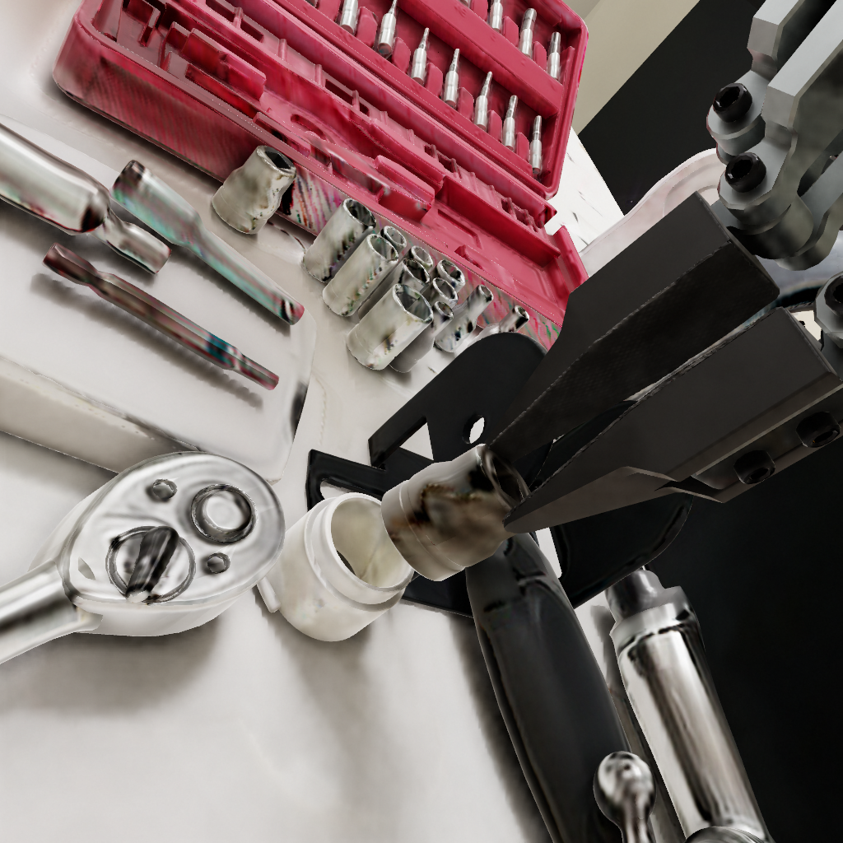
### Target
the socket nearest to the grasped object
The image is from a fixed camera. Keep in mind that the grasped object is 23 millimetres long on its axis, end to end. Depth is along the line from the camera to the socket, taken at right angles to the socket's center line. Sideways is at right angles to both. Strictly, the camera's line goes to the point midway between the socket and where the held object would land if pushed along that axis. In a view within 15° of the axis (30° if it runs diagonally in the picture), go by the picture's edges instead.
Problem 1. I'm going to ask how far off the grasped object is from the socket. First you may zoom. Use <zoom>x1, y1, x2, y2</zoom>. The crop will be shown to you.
<zoom>300, 430, 550, 680</zoom>
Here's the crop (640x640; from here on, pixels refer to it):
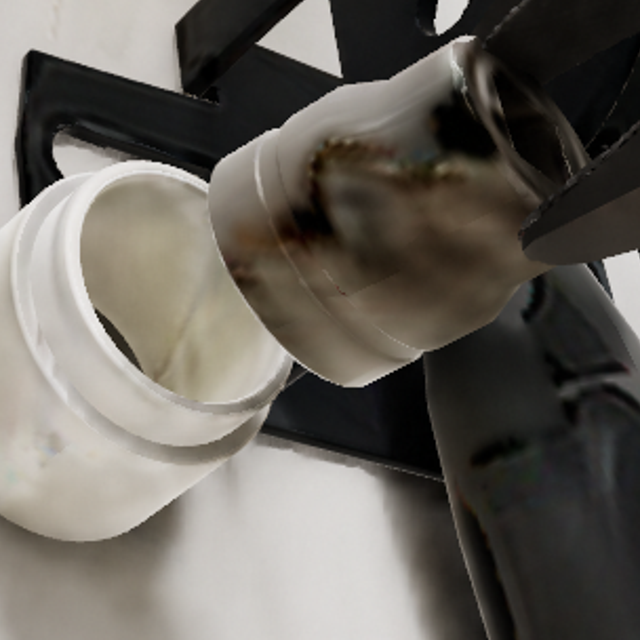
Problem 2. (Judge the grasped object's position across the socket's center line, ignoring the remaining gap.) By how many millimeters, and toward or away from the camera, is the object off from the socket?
2 mm toward the camera.
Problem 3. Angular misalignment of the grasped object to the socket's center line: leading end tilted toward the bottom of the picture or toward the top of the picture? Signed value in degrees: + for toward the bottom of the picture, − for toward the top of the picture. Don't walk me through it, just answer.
-8
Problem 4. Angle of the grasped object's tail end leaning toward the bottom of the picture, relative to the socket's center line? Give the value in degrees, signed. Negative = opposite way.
8
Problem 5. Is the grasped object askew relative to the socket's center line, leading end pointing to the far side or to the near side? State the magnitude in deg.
9° to the near side
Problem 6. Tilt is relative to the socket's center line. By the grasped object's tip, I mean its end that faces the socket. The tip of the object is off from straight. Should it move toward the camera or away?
away
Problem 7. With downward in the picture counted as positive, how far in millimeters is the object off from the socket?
+5 mm
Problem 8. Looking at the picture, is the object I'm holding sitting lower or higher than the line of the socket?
lower
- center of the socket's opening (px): (187, 285)
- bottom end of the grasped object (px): (292, 273)
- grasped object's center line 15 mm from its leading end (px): (443, 181)
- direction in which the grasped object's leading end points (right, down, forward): [-0.75, 0.52, 0.41]
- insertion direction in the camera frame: [-0.61, 0.59, 0.53]
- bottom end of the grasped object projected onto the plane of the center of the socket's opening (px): (212, 340)
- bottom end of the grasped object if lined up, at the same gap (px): (265, 217)
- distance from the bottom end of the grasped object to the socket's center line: 5 mm
